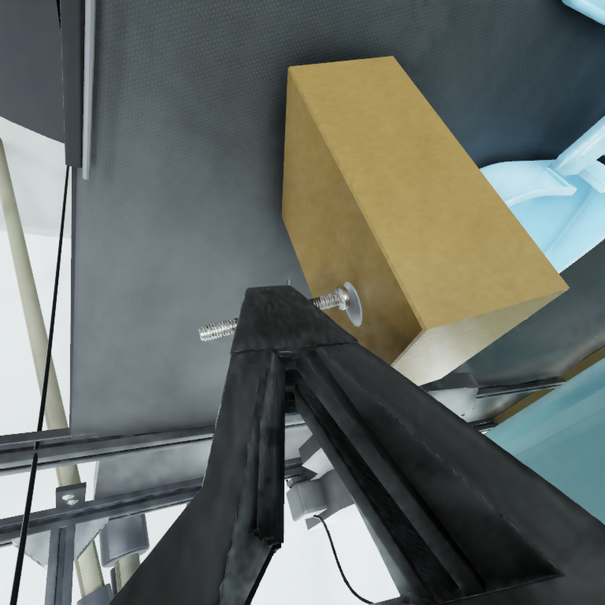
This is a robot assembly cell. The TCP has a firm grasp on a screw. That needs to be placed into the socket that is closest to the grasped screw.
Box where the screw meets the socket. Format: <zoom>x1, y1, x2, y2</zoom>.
<zoom>290, 260, 390, 360</zoom>
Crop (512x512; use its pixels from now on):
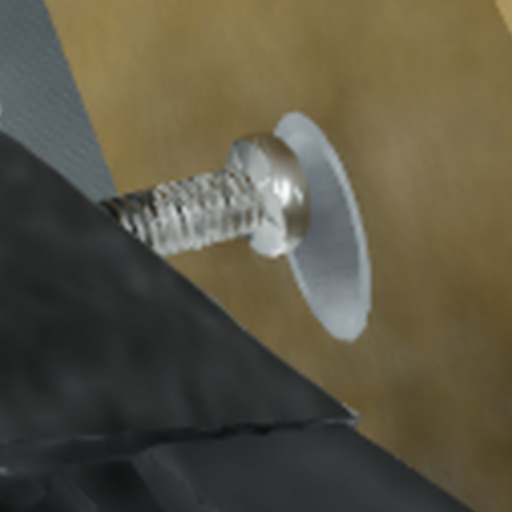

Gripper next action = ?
Swing the screw's rear end 5 deg away from the viewer, pivoting on its leading end. Shift the screw 0.26 cm toward the bottom of the picture and 0.51 cm away from the viewer. Then push it straight in.
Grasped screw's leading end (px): [295, 186]
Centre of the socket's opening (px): [318, 227]
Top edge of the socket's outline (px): [293, 132]
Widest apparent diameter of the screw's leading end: 122 px
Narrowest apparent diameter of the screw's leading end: 51 px
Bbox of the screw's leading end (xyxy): [266, 126, 325, 245]
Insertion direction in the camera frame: [0.95, -0.24, 0.21]
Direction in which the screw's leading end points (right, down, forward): [0.92, -0.24, 0.30]
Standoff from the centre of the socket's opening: 0.26 cm
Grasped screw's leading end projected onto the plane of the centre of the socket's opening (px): [336, 175]
